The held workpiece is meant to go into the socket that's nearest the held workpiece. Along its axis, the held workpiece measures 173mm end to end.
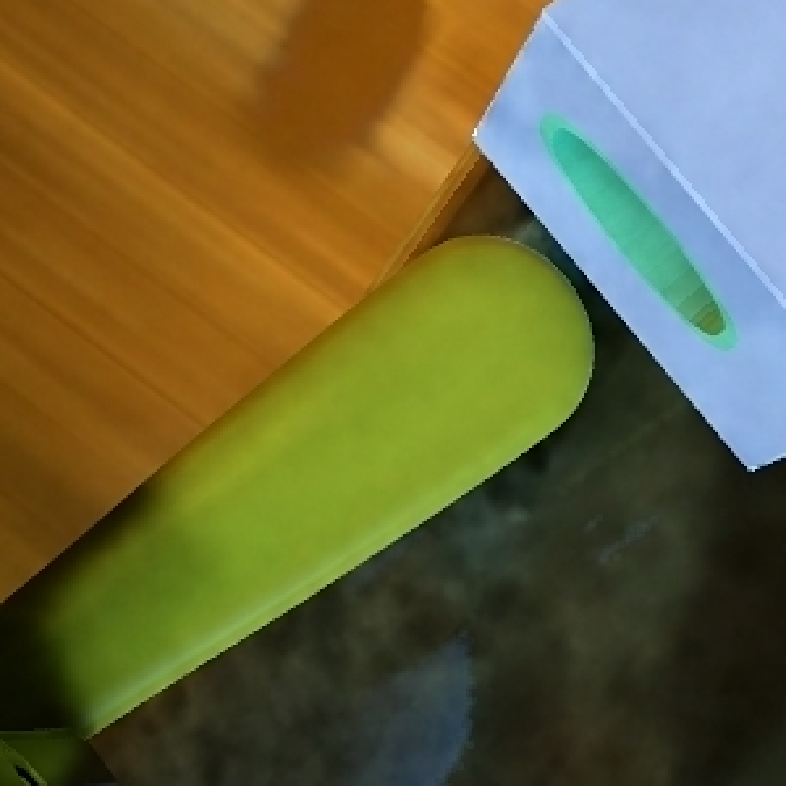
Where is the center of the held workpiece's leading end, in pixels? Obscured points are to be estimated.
[567, 283]
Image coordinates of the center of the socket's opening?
[637, 233]
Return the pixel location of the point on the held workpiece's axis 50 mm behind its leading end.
[169, 575]
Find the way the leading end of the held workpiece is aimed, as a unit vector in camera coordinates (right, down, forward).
[0.73, -0.55, 0.40]
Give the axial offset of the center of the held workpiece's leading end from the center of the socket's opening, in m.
0.0109 m
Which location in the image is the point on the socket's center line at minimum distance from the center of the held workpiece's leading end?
[564, 292]
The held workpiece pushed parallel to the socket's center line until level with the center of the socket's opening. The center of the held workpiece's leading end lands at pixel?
[641, 223]
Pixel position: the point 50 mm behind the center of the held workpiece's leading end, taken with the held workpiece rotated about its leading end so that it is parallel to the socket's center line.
[183, 593]
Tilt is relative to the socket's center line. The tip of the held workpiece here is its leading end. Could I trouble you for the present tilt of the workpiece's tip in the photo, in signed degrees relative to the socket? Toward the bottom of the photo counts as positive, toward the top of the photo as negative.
+3°
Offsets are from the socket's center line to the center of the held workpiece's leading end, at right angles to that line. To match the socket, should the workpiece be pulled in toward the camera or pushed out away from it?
Pushed out
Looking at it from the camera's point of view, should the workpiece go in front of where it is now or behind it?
behind
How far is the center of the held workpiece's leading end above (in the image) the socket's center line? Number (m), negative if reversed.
0.0005
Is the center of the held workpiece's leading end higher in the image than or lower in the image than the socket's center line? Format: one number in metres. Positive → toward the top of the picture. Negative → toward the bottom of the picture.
0.0005
